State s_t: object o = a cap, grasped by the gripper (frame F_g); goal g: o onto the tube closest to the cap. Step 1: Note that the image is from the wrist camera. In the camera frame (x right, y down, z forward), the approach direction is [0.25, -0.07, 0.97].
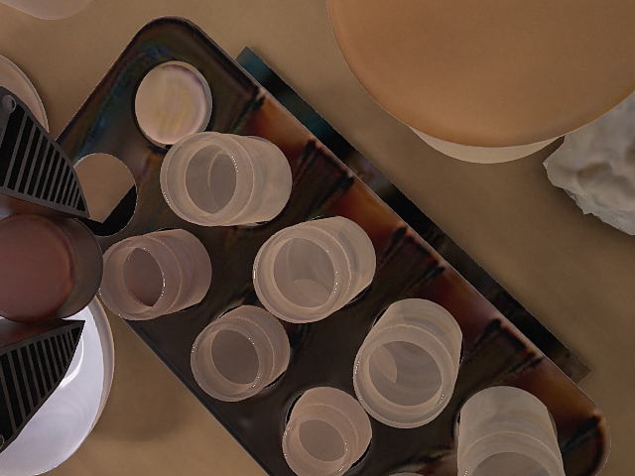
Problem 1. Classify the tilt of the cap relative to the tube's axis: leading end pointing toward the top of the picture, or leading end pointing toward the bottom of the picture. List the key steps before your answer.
Leading end at (53, 266)
10 mm back along its center line: (34, 267)
If it were straight, that would be at (29, 270)
The difference has a component of 2.2 px toward the top of the picture
At about 3.64 px/mm, that's 2.2 / 3.64 = 0.6 mm
Its rear end leans asin(0.6 / 10) = 3° that way, so its leading end points toward the bottom of the picture
Answer: down
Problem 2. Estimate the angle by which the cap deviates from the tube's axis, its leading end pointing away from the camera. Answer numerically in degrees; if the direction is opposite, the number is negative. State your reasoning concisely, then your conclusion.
If it were straight, the cap would be seen about 38° from end-on
It's seen about 30° from end-on
Its rear end leans 38 - 30 = 8° nearer to the camera, so its leading end points further from the camera
Answer: 8
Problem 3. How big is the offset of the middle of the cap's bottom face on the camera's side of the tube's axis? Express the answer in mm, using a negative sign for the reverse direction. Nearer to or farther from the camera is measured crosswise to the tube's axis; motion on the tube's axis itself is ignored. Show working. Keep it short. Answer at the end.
Leading end at (53, 266), tube at (130, 280)
Gap along the axis ≈ 20.2 mm
Pushed straight on, it lands at (95, 259)
Its miss has a component of 30.2 px further from the camera
Scale that way ≈ 2.75 px/mm
Offset = 30.2 / 2.75 = 11.0 mm
Answer: -11.0
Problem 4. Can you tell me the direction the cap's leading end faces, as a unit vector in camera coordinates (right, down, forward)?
[0.12, 0.02, 0.99]
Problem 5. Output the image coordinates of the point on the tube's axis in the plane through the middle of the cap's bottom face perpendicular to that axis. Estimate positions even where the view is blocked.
(92, 290)
